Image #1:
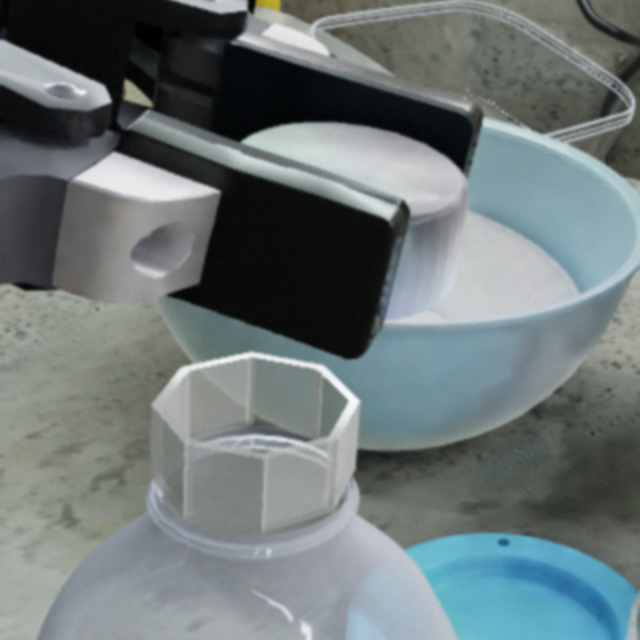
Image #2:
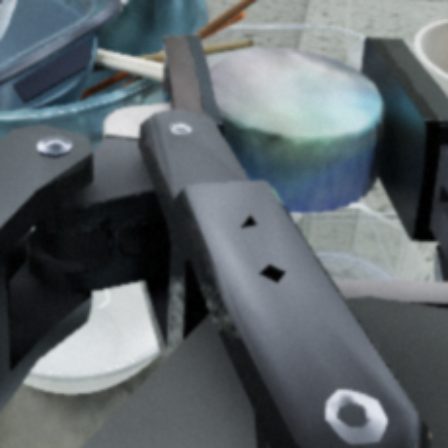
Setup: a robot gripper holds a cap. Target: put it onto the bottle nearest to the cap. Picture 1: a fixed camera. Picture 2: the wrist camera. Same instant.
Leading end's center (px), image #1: (337, 264)
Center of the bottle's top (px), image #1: (257, 402)
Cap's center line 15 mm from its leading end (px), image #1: (349, 169)
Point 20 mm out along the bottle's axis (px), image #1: (262, 276)
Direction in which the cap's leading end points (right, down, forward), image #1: [-0.18, 0.87, 0.46]
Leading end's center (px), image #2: (285, 157)
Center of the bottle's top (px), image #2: (351, 250)
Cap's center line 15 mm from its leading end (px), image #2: (292, 89)
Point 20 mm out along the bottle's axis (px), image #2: (365, 168)
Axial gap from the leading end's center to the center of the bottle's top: 17.1 mm
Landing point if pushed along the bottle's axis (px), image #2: (276, 225)
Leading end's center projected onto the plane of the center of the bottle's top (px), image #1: (331, 367)

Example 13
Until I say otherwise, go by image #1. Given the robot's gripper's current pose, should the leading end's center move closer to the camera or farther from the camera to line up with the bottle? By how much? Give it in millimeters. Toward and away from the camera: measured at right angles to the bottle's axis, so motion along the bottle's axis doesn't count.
Closer, 10.6 mm

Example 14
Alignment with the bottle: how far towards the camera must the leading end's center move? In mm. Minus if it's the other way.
10.6

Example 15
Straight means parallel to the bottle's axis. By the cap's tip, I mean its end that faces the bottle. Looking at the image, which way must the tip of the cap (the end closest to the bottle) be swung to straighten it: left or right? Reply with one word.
right
